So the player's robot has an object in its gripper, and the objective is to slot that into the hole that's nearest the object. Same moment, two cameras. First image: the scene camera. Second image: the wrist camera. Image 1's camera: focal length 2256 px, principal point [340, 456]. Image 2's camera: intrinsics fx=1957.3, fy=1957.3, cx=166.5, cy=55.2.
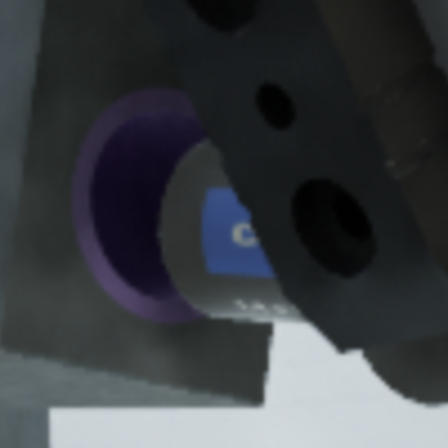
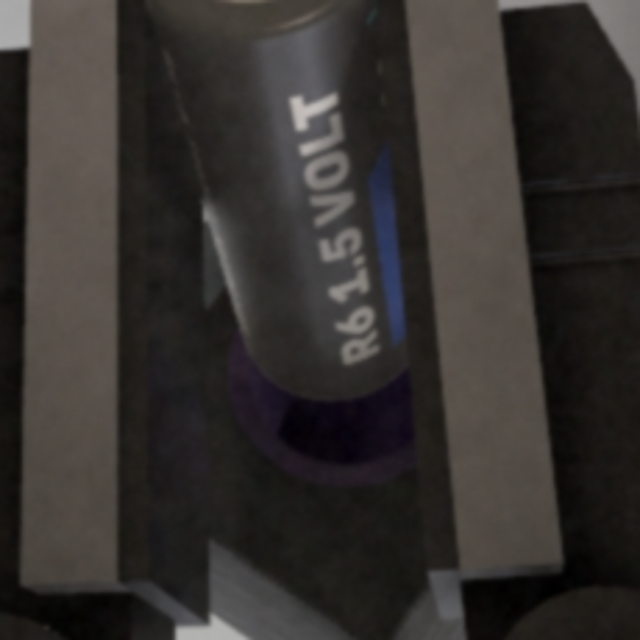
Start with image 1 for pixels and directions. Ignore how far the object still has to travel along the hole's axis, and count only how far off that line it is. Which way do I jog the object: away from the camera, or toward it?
toward
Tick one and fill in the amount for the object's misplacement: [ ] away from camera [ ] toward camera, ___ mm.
Away from camera, 1 mm
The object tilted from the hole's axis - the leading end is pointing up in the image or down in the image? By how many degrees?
up, 5°
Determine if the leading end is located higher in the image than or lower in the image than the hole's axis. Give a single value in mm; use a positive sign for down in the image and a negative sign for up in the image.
+2
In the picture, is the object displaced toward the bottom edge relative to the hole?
Yes
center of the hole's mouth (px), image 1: [168, 205]
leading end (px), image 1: [222, 226]
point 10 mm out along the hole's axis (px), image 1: [250, 196]
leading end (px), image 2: [333, 319]
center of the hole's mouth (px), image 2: [346, 369]
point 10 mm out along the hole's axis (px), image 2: [338, 324]
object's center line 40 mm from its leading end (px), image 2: [271, 16]
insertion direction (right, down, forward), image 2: [0.14, 0.47, 0.87]
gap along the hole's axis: 5 mm
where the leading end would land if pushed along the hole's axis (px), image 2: [337, 341]
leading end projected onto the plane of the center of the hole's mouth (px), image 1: [184, 230]
